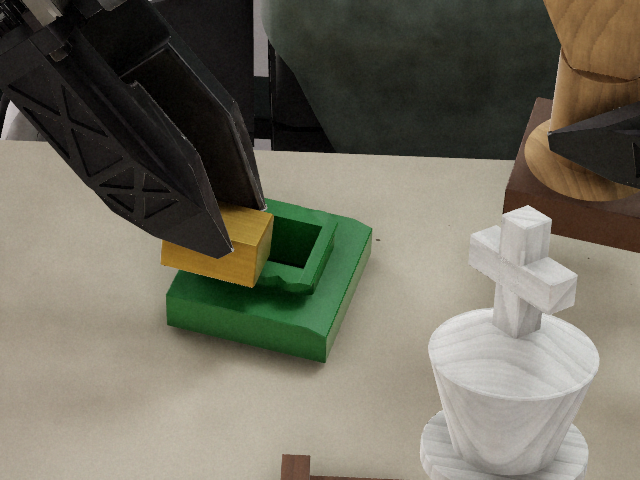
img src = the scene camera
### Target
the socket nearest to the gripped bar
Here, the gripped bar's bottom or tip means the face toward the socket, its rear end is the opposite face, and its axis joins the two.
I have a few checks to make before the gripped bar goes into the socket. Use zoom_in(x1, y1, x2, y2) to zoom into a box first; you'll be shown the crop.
zoom_in(50, 70, 360, 380)
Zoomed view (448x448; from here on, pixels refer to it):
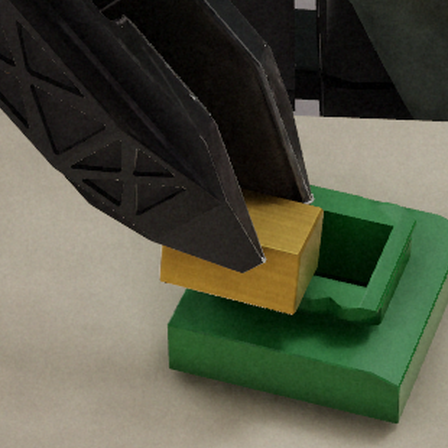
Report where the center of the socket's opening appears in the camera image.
(310, 240)
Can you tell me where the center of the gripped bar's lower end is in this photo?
(238, 275)
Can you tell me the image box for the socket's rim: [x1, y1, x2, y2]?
[224, 194, 394, 288]
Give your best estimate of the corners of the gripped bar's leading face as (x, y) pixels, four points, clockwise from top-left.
(184, 233), (318, 267), (293, 318), (157, 283)
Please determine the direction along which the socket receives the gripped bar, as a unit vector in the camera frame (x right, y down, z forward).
[-0.03, 0.72, 0.69]
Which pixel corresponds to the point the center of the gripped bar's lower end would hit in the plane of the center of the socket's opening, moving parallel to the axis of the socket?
(238, 284)
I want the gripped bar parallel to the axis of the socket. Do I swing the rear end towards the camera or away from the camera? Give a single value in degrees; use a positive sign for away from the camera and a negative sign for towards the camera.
-6
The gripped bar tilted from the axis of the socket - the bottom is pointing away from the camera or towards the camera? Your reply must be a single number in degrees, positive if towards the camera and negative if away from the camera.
+6
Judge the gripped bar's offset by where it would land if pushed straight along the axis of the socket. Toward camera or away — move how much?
11.9 mm away from the camera.
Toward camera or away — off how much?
11.9 mm toward the camera.
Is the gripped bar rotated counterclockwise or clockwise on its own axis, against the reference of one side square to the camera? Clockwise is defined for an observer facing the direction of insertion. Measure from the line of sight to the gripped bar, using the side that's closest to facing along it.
Clockwise
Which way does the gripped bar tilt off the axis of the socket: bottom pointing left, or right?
Left
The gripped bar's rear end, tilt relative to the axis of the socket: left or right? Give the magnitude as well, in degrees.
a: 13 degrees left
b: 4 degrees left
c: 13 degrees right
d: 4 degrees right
d
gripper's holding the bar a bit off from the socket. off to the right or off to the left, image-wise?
to the left
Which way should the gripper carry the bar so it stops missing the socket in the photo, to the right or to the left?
It should carry it to the right.
